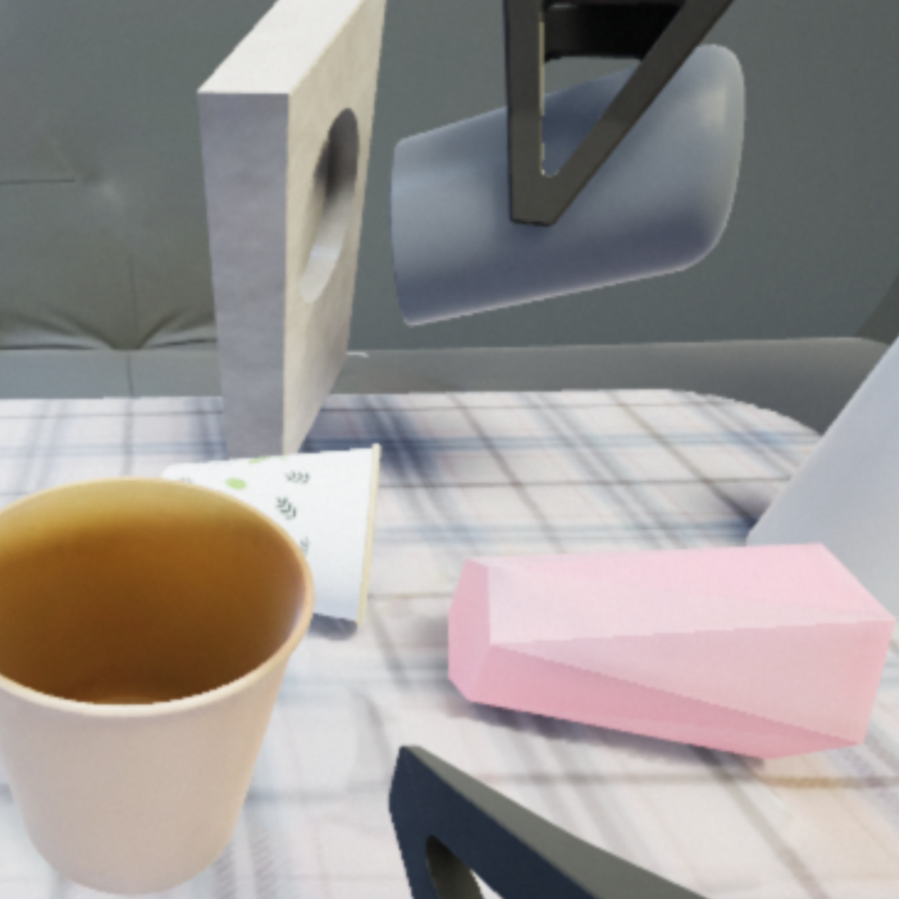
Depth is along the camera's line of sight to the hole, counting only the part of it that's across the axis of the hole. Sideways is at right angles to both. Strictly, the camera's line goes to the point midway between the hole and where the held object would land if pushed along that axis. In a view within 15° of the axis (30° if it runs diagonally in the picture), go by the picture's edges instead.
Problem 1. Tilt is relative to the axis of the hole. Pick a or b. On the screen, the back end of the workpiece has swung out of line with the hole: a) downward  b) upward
b

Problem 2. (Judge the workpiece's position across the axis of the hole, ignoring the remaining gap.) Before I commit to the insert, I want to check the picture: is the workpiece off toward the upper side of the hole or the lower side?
It's off toward the lower side in the picture.

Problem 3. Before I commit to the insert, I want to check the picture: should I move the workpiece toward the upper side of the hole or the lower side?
Move it toward the upper side in the picture.

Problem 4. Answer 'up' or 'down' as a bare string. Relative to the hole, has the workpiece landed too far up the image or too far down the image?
down
